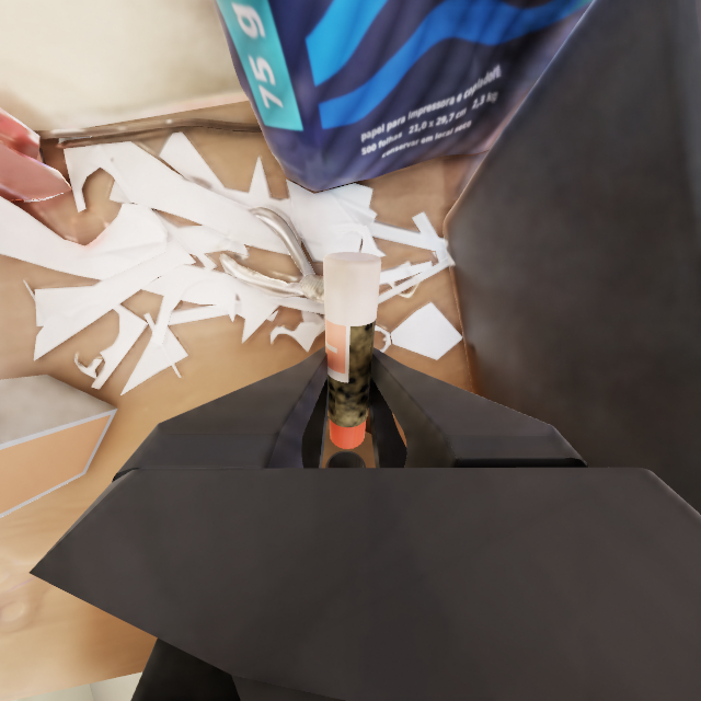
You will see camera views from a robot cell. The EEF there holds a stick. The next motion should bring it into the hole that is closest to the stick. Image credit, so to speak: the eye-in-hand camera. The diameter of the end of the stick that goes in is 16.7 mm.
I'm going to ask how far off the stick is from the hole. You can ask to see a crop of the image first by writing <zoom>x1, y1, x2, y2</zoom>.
<zoom>270, 320, 490, 540</zoom>
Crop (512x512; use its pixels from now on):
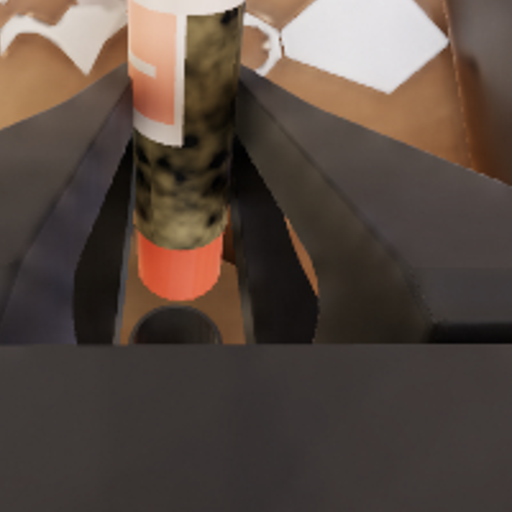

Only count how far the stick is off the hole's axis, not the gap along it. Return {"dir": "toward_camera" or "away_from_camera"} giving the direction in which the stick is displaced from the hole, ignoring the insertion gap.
{"dir": "toward_camera"}

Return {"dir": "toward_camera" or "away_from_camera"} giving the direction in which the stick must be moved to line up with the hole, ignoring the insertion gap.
{"dir": "away_from_camera"}

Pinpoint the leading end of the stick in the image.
(179,268)

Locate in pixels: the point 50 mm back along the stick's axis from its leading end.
(185,58)

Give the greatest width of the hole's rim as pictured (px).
86 px

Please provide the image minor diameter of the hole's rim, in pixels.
79 px

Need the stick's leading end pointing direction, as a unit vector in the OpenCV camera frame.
[-0.03, 0.86, 0.51]

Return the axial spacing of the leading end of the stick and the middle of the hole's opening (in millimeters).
29.4 mm

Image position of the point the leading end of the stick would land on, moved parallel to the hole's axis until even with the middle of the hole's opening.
(176,354)
